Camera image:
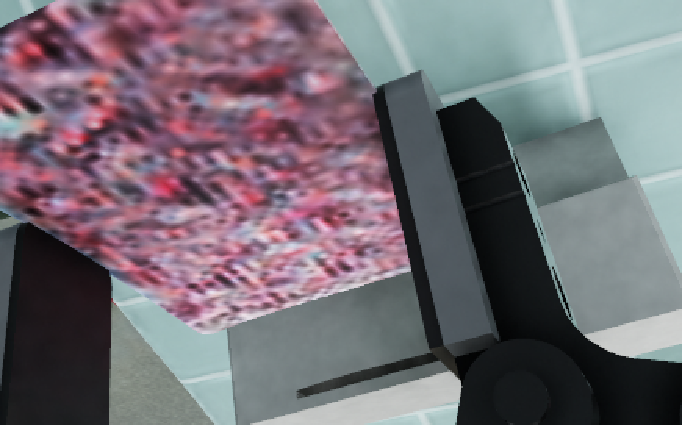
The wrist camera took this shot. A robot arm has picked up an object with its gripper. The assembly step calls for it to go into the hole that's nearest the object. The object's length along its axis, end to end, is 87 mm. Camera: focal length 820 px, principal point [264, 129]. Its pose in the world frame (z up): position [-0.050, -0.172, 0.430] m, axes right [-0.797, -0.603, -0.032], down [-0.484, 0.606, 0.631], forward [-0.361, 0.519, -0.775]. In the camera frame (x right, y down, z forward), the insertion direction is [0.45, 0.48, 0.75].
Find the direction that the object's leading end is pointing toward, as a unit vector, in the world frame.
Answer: [-0.87, 0.41, -0.28]
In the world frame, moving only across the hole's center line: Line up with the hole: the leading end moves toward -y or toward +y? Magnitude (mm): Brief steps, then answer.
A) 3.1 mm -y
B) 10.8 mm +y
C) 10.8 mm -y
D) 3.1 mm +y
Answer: Move to the right ≈ 4.6 mm, along [-0.46, -0.88, 0.11]
Move toward the bottom of the picture ≈ 4.3 mm, along [-0.21, 0.23, 0.95]
y: 4.6 × -0.88 + 4.3 × 0.23 = -3.1 mm
=> A
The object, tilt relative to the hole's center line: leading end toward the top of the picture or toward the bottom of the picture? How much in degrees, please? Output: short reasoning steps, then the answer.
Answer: Leading end at [335, 292]
50 mm back along its center line: [200, 171]
If it were straight, that would be at [201, 175]
The difference has a component of 4.5 px toward the top of the picture
At about 6.12 px/mm, that's 4.5 / 6.12 = 0.7 mm
Its back end leans asin(0.7 / 50) = 1° that way, so its leading end points toward the bottom of the picture
=> down, 1°
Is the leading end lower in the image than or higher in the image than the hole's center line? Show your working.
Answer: Leading end at [335, 292], hole at [417, 360]
Gap along the axis ≈ 34.4 mm
Pushed straight in, it lands at [394, 343]
Its miss has a component of 19.8 px toward the top of the picture
Scale that way ≈ 4.56 px/mm
Offset = 19.8 / 4.56 = 4.3 mm
=> higher
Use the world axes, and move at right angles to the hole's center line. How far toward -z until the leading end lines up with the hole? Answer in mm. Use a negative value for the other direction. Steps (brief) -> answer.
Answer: Move to the right ≈ 4.6 mm, along [-0.46, -0.88, 0.11]
Move toward the bottom of the picture ≈ 4.3 mm, along [-0.21, 0.23, 0.95]
z: 4.6 × 0.11 + 4.3 × 0.95 = 4.6 mm
=> -4.6
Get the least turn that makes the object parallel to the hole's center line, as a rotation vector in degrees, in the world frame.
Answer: [0, -1, 0]
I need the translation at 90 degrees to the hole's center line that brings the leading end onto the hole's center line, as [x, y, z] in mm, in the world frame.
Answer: [-3.0, -3.0, 4.6]
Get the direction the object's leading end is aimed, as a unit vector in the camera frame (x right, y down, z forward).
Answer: [0.45, 0.49, 0.74]
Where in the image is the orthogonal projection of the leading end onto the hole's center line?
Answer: [359, 310]
